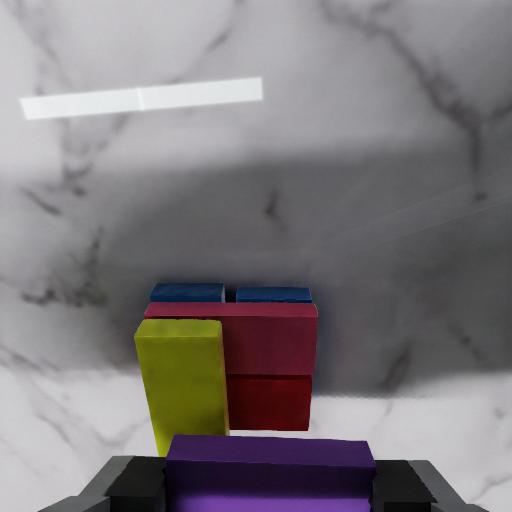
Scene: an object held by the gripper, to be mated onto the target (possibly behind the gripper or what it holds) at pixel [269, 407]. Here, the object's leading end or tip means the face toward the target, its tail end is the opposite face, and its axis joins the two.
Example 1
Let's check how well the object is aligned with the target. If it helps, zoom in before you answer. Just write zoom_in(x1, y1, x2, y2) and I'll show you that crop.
zoom_in(140, 232, 420, 512)
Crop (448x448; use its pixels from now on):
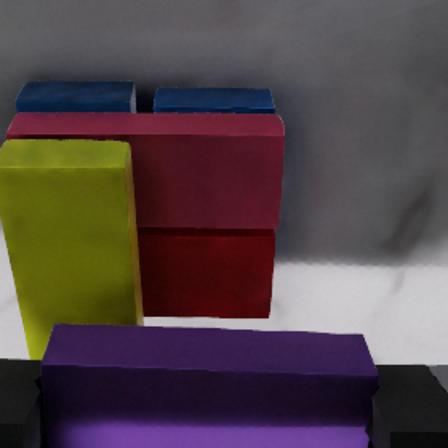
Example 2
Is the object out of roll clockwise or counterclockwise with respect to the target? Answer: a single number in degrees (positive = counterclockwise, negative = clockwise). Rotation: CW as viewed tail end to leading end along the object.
-1.3
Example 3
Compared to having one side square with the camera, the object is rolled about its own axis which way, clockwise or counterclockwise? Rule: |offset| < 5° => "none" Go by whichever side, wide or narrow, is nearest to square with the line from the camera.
none
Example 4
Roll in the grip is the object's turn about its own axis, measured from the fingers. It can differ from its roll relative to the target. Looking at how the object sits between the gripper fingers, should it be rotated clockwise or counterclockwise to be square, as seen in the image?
Counterclockwise
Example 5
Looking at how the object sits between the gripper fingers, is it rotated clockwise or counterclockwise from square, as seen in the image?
Clockwise
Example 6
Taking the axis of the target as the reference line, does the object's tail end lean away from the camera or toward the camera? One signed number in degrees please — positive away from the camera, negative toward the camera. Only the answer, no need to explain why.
-7.2
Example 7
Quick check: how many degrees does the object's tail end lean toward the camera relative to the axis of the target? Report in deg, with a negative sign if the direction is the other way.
7.2
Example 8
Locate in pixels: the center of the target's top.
[207, 280]
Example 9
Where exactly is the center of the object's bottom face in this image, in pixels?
[206, 380]
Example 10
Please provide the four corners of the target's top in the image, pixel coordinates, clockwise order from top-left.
[136, 236], [277, 238], [271, 321], [142, 318]
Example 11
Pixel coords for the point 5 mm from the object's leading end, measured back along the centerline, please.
[206, 413]
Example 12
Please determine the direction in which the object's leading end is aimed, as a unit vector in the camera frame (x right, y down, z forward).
[0.03, -0.30, 0.95]
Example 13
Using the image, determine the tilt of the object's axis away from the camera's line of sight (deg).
49.3°
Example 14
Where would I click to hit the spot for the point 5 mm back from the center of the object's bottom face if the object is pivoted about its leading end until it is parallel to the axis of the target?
[206, 416]
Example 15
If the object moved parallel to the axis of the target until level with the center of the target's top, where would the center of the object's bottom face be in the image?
[205, 278]
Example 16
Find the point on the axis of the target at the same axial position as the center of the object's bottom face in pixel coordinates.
[207, 381]
